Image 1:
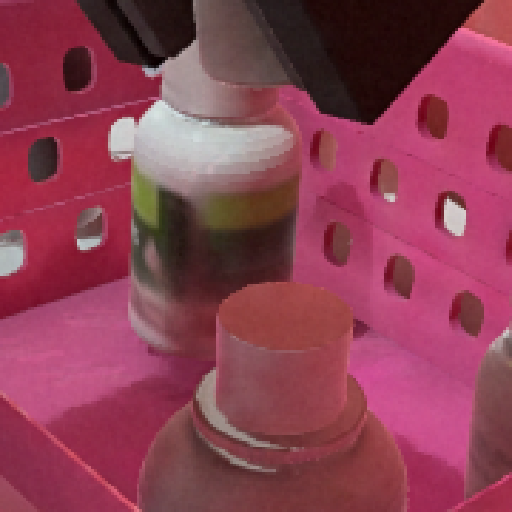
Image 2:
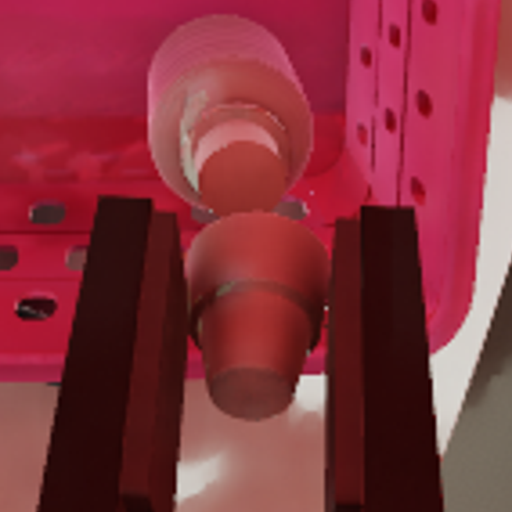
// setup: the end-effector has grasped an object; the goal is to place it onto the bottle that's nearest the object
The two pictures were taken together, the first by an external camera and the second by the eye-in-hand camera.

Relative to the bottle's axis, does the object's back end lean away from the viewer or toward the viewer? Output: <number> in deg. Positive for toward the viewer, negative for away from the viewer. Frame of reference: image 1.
3
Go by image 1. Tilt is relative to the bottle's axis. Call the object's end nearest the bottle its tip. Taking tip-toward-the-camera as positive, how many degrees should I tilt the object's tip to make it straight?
3 degrees
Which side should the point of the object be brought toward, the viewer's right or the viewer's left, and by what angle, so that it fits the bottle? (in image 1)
The viewer's left, 15°
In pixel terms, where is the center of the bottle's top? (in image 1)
[286, 313]
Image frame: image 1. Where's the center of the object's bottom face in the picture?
[301, 49]
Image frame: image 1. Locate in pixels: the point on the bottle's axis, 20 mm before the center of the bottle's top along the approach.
[297, 140]
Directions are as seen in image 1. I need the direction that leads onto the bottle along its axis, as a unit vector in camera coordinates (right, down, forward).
[-0.09, 0.94, 0.34]
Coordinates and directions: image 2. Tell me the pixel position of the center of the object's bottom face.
[258, 266]
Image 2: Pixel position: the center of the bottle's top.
[242, 182]
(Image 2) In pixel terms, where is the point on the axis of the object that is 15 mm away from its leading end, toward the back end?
[254, 343]
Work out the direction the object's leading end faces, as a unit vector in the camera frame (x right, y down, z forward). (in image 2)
[-0.02, -0.45, 0.89]
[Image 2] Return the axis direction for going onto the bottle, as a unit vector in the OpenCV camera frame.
[-0.16, -0.25, 0.95]
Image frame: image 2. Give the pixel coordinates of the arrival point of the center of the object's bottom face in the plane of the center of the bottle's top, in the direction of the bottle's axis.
[240, 181]
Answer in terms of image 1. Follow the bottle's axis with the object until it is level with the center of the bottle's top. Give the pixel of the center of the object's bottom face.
[284, 312]
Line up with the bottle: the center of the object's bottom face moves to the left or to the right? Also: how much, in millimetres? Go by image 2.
0.3 mm right
